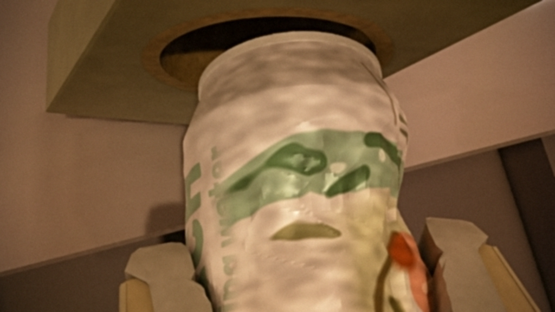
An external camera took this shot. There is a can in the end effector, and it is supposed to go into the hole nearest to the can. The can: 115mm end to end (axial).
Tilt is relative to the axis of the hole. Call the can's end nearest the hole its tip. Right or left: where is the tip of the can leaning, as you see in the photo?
left
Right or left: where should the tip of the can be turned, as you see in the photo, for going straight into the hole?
right
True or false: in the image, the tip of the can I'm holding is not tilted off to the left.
False
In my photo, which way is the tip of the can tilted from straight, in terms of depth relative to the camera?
Away from the camera
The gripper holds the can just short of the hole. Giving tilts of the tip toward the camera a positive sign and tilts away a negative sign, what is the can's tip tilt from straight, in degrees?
-13°
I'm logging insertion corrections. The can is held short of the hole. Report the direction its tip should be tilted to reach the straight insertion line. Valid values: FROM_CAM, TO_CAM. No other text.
TO_CAM
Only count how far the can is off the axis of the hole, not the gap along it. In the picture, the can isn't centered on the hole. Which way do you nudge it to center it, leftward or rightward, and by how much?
Leftward, 5.7 mm
